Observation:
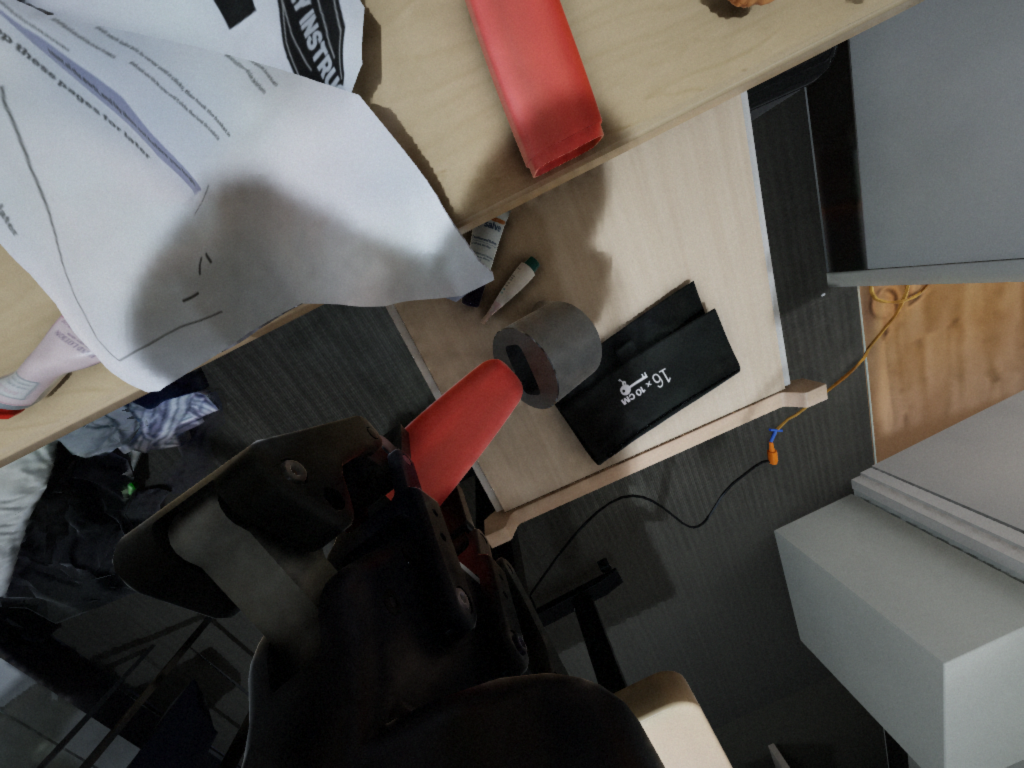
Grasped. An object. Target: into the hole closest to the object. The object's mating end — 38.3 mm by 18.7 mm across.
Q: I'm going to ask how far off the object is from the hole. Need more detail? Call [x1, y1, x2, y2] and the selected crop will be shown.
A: [290, 190, 640, 540]
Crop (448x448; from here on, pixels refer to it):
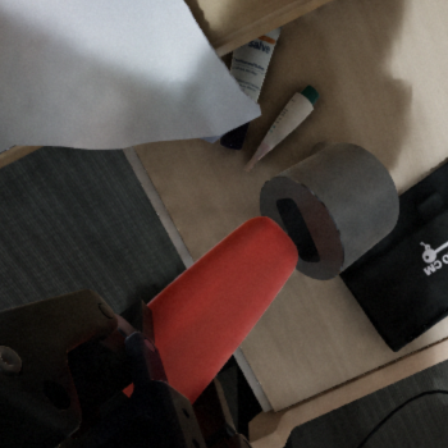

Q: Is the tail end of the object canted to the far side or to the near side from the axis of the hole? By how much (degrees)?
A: near side, 1°

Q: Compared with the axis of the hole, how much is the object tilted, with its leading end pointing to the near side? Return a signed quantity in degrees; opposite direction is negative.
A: -1

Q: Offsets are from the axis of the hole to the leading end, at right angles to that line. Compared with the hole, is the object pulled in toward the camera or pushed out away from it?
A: Pushed out

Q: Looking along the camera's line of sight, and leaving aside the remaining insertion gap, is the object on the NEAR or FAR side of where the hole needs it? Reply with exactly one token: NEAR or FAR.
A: FAR

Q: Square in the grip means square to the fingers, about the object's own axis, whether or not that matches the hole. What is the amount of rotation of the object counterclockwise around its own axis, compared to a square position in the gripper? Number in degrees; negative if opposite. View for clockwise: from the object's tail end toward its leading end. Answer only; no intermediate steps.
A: 15

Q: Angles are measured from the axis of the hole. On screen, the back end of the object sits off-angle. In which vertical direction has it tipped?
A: Down

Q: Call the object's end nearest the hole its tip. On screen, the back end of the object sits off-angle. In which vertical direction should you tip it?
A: Up

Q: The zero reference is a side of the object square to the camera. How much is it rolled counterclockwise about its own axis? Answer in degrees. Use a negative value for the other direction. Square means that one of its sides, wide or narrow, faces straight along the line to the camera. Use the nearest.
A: -10

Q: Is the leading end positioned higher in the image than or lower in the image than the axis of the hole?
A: higher

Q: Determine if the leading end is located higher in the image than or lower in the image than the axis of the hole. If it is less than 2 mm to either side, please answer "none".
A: higher

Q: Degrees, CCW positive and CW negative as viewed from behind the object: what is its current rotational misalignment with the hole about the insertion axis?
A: 14°

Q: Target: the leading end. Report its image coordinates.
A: [280, 232]

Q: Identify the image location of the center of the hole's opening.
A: [297, 231]

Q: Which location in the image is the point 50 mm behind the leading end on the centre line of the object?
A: [219, 298]

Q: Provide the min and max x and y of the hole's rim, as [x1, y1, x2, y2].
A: [273, 196, 322, 263]

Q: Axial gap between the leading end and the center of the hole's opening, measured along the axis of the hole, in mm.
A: 8 mm

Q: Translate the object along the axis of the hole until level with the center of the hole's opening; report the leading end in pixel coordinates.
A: [290, 226]

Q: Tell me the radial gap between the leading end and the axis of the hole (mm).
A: 6 mm
